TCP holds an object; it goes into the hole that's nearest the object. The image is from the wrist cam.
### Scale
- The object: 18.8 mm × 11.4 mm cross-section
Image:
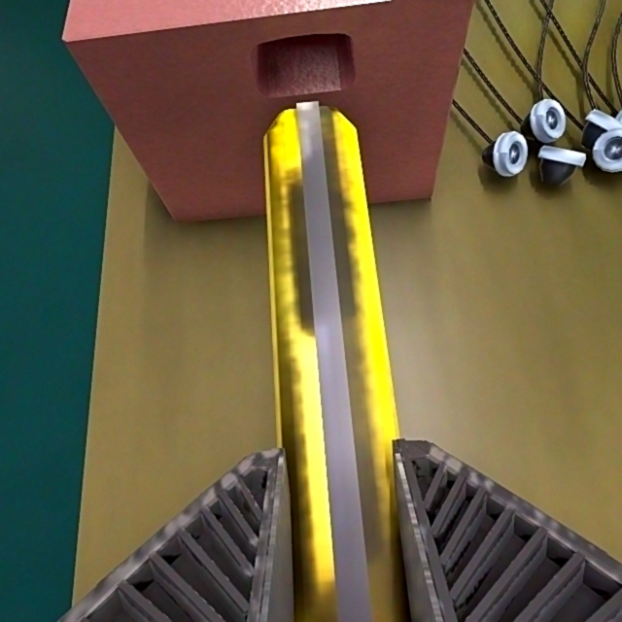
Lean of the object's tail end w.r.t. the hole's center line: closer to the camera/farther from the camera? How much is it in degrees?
farther, 0.6°
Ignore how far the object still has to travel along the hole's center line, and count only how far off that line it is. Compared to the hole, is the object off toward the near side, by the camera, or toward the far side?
Toward the far side, 4.7 mm.
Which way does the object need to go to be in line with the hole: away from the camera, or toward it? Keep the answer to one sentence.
It needs to go toward the camera.
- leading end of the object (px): [308, 124]
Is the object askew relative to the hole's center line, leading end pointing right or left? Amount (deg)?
left, 1.1°
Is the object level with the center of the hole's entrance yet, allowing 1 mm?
no
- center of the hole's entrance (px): [304, 66]
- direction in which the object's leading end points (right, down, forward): [-0.07, -0.92, 0.39]
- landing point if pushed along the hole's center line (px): [306, 84]
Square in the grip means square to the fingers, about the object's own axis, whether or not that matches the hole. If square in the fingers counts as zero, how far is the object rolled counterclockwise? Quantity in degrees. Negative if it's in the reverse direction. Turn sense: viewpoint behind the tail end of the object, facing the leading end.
-1.5
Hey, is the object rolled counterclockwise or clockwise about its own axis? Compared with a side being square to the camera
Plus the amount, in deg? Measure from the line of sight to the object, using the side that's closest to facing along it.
clockwise, 1.0°
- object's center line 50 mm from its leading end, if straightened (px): [323, 348]
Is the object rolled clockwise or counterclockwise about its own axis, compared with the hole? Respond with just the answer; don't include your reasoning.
clockwise
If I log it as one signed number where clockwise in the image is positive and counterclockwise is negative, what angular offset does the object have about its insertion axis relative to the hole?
2.8°
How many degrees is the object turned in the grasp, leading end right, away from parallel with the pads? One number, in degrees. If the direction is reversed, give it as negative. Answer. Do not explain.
-0.7
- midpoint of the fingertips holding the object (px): [344, 514]
